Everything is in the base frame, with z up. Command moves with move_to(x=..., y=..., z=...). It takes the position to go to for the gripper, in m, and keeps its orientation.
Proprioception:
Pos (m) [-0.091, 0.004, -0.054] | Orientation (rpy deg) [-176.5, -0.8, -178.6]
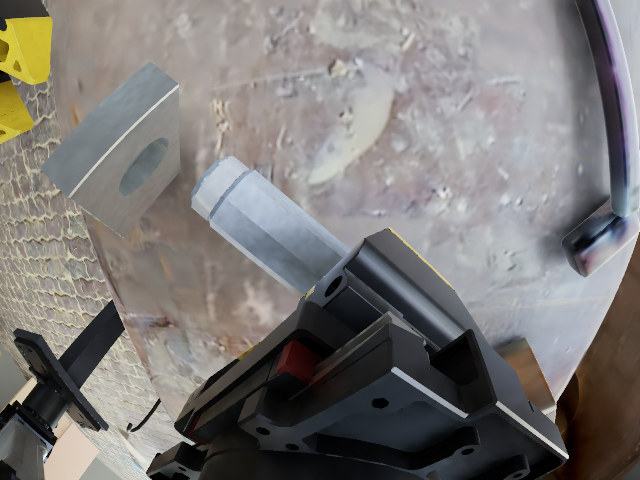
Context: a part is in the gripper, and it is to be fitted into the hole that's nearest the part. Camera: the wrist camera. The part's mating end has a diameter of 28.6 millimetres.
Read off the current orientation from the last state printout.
[-176.5, -0.8, -178.6]
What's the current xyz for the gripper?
[-0.091, 0.004, -0.054]
